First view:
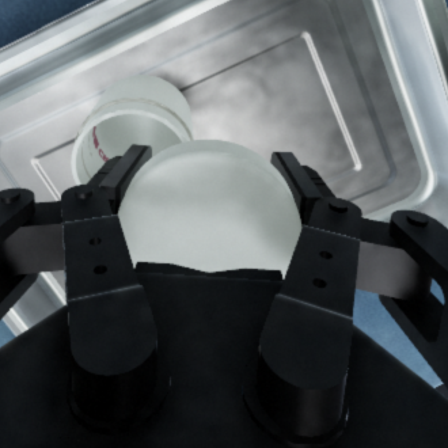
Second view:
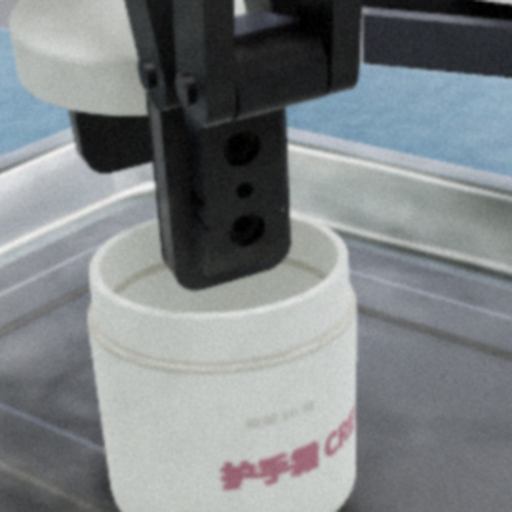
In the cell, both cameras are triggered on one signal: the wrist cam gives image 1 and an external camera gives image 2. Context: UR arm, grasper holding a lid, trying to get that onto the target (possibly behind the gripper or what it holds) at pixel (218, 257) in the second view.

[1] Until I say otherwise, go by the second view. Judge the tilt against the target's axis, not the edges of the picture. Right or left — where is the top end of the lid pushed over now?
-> It is pushed over to the left.

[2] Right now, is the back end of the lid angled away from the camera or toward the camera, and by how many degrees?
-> Toward the camera, 6 degrees

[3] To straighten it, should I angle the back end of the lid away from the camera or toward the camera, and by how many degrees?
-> Away from the camera, 6 degrees

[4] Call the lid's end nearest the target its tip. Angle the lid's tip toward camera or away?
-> toward

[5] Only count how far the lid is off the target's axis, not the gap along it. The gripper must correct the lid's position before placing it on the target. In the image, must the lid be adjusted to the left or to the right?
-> To the right

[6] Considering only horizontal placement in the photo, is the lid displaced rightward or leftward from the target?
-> It's displaced leftward.

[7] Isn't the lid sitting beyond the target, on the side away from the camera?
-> Yes

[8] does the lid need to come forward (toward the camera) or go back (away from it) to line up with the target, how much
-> forward, 25.7 mm
